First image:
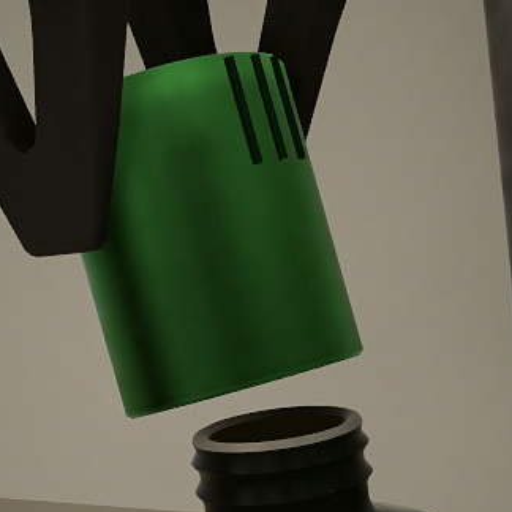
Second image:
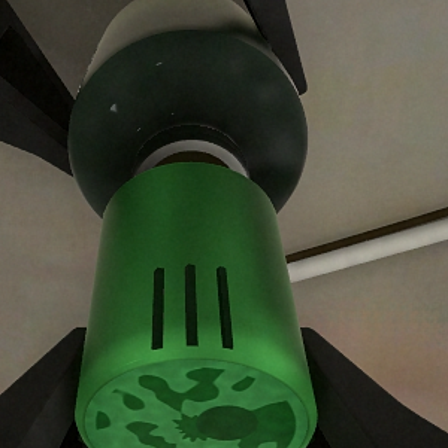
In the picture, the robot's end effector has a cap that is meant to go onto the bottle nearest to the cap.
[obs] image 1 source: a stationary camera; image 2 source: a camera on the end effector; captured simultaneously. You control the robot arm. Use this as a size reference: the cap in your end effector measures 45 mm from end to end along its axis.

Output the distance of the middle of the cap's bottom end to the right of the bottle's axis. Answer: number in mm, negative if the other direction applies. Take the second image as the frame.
-0.9
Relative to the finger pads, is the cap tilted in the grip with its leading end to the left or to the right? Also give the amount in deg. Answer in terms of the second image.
0°
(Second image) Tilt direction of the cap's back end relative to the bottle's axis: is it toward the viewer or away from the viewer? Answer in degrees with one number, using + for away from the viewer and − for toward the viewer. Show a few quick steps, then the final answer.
If it were straight, the cap would be seen about 30° from end-on
It's seen about 41° from end-on
Its back end leans 41 - 30 = 11° away from the viewer, so its leading end points toward the viewer
Answer: 11
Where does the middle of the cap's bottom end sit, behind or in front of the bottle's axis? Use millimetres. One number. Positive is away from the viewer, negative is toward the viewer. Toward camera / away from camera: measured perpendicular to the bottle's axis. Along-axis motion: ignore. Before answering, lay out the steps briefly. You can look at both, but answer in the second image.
The second image: leading end at [188, 232], bottle at [190, 197]
The first image: leading end at [245, 386], bottle at [276, 423]
Let g be the gap along the axis, d the offset away from the second image's camera, and s the offset to the right in the second image
s ≈ -0.9 mm
In the second image it looks 7.4 mm out along the axis: 0.45 g + 0.89 d + 0.01 s = 7.4
In the first image it looks 6.2 mm out along the axis: 0.98 g + 0.13 d - 0.16 s = 6.2
Solving: g = 5.4 mm, d = 5.6 mm
Answer: 5.6
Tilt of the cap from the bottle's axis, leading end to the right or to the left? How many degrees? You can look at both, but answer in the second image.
1° right
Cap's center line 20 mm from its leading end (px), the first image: [209, 256]
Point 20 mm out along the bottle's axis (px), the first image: [257, 288]
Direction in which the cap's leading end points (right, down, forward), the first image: [0.27, 0.96, 0.02]
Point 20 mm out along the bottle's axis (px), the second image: [194, 245]
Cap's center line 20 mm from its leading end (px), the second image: [191, 304]
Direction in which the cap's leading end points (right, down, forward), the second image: [0.04, -0.60, 0.80]
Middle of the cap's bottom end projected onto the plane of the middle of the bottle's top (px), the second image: [188, 219]
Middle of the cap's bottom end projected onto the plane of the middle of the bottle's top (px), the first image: [250, 421]
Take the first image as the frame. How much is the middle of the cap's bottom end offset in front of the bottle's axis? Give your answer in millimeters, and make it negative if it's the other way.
-4.2
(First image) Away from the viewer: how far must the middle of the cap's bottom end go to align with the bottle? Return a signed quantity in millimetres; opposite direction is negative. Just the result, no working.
-4.2
